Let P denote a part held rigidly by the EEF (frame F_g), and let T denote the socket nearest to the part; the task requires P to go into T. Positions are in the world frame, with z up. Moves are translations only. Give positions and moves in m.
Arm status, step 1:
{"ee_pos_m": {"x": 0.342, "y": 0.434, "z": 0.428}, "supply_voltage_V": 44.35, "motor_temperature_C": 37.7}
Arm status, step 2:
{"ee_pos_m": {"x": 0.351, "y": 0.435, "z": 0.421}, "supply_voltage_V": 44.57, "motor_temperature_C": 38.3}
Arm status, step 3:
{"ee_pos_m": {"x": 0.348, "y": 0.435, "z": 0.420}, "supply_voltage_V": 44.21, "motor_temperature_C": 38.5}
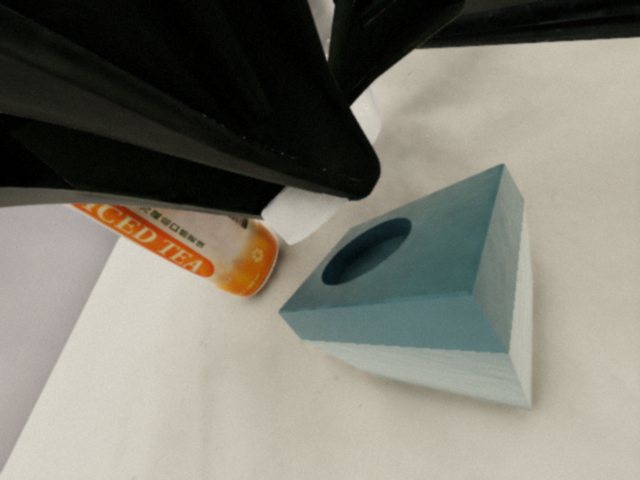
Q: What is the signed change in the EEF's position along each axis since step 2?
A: {"x": -0.003, "y": 0.000, "z": -0.001}
